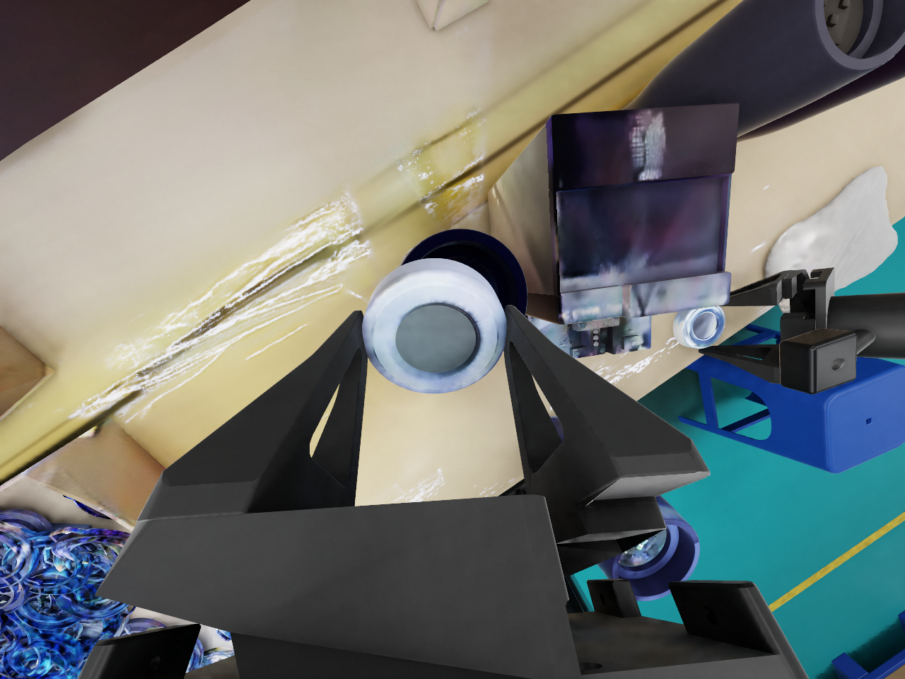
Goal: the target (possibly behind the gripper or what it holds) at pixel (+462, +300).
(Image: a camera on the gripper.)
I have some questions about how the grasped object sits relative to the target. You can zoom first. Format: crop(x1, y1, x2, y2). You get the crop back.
crop(290, 140, 580, 430)
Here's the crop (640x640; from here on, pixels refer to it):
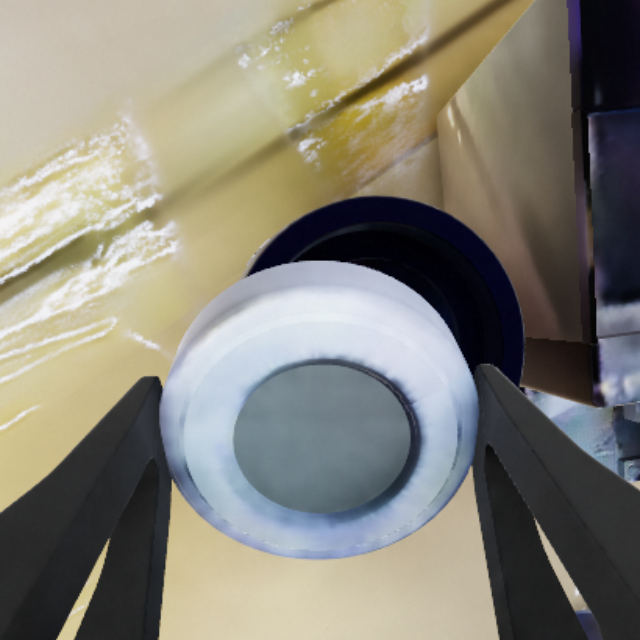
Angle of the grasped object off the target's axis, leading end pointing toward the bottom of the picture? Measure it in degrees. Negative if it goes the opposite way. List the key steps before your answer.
Leading end at [320, 406]
10 mm back along its center line: [322, 432]
If it were straight, that would be at [324, 413]
The difference has a component of 19.2 px toward the bottom of the picture
At about 5.19 px/mm, that's 19.2 / 5.19 = 3.7 mm
Its back end leans asin(3.7 / 10) = 22° that way, so its leading end points toward the top of the picture
=> -22
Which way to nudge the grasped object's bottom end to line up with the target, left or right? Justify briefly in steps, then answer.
Leading end at [320, 406], target at [381, 354]
Gap along the axis ≈ 27.3 mm
Pushed straight in, it lands at [312, 390]
Its miss has a component of 69.0 px left
Scale that way ≈ 4.05 px/mm
Offset = 69.0 / 4.05 = 17.0 mm
=> Right
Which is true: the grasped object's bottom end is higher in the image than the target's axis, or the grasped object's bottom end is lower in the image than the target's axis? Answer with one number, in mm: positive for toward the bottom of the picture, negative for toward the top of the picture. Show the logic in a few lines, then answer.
Leading end at [320, 406], target at [381, 354]
Gap along the axis ≈ 27.3 mm
Pushed straight in, it lands at [312, 390]
Its miss has a component of 35.6 px toward the bottom of the picture
Scale that way ≈ 4.08 px/mm
Offset = 35.6 / 4.08 = 8.7 mm
=> 8.7
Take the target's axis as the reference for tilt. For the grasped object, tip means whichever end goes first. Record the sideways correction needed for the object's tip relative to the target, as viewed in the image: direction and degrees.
Left, 3°
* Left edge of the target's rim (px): [253, 355]
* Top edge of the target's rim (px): [382, 221]
